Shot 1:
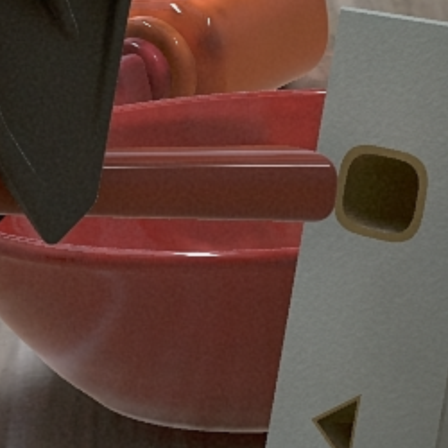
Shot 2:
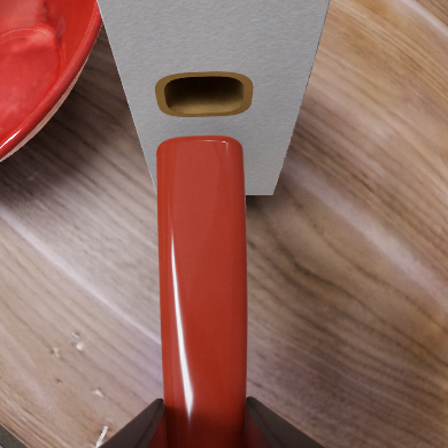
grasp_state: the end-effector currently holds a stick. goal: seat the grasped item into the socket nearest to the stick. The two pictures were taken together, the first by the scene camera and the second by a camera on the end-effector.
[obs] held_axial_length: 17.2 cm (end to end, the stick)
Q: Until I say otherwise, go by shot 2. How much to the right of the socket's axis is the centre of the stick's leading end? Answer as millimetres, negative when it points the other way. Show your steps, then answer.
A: Leading end at [199, 142], socket at [204, 95]
Gap along the axis ≈ 15.9 mm
Pushed straight in, it lands at [198, 95]
Its miss has a component of 5.9 px to the left
Scale that way ≈ 3.78 px/mm
Offset = 5.9 / 3.78 = 1.6 mm
=> -1.6
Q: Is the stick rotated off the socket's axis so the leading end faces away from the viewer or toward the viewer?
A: Toward
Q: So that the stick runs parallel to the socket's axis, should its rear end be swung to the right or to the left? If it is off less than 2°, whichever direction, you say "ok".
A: ok
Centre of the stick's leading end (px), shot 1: [312, 183]
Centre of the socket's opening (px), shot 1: [380, 193]
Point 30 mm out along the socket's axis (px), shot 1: [260, 177]
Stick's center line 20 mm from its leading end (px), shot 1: [230, 184]
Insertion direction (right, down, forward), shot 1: [0.77, 0.10, 0.63]
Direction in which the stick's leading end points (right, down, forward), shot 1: [0.78, -0.01, 0.63]
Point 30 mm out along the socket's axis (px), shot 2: [207, 193]
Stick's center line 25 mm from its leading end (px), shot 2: [202, 243]
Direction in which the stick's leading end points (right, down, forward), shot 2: [-0.01, -0.98, 0.21]
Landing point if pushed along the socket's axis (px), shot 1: [374, 191]
